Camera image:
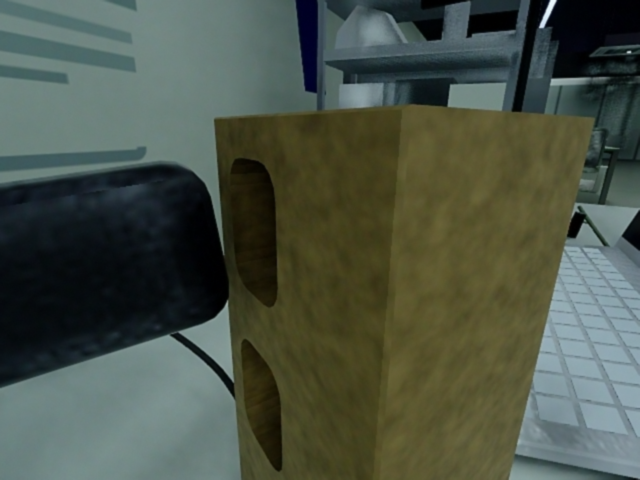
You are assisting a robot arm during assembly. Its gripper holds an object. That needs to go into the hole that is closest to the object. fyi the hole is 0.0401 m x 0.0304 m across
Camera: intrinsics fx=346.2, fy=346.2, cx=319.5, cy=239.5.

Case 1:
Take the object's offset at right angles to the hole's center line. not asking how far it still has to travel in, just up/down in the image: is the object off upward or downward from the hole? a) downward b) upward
b
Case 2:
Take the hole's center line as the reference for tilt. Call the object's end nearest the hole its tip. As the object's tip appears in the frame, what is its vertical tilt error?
Tip tilted up
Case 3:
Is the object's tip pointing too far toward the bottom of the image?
No
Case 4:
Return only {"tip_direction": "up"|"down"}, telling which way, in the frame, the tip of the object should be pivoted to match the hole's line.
{"tip_direction": "down"}
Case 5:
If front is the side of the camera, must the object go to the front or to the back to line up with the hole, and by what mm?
To the back, 2 mm.
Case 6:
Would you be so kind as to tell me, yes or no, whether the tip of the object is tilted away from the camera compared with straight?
No
